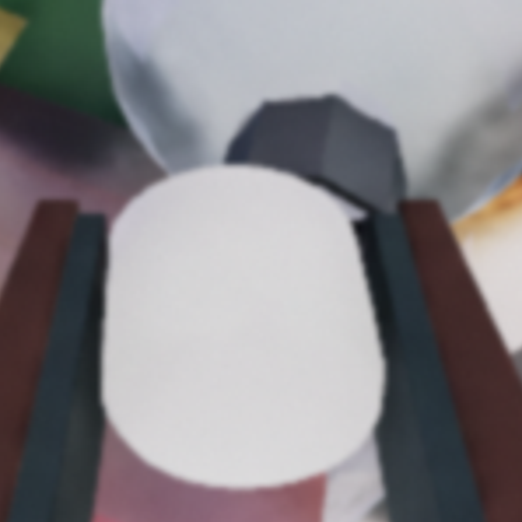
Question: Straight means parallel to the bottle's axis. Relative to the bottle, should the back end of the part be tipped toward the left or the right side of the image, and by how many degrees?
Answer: Toward the left side, 12 degrees
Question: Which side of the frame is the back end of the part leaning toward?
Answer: Right
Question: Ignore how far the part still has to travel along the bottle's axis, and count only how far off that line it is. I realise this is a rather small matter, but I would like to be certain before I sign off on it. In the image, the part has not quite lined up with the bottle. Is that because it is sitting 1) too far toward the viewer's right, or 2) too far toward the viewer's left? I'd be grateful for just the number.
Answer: 2
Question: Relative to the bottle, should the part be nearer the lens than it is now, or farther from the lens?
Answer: Farther
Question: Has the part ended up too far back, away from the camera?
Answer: No
